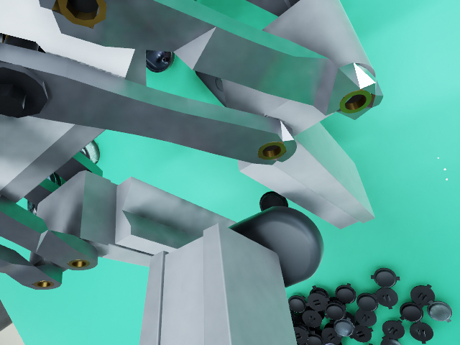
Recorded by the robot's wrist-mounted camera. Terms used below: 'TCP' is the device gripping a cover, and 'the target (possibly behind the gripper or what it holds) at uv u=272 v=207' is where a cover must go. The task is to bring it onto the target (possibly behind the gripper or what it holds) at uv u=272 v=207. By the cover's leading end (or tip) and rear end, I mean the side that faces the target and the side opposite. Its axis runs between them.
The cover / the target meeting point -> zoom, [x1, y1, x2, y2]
[150, 145, 350, 345]
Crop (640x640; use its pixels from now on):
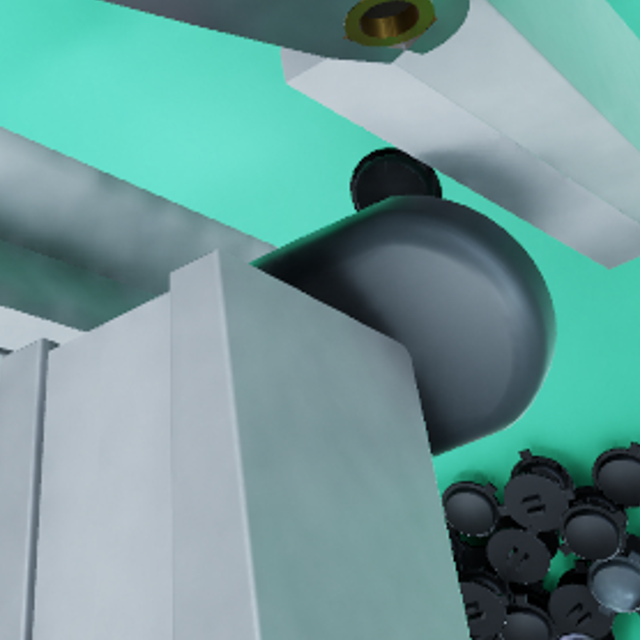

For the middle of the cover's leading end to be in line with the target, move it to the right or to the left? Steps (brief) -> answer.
Leading end at [314, 362], target at [390, 198]
Gap along the axis ≈ 43.2 mm
Pushed straight on, it lands at [442, 189]
Its miss has a component of 52.5 px to the right
Scale that way ≈ 8.26 px/mm
Offset = 52.5 / 8.26 = 6.4 mm
=> Left

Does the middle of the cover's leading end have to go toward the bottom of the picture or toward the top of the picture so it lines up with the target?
Down
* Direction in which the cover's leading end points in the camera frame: [0.42, -0.27, 0.87]
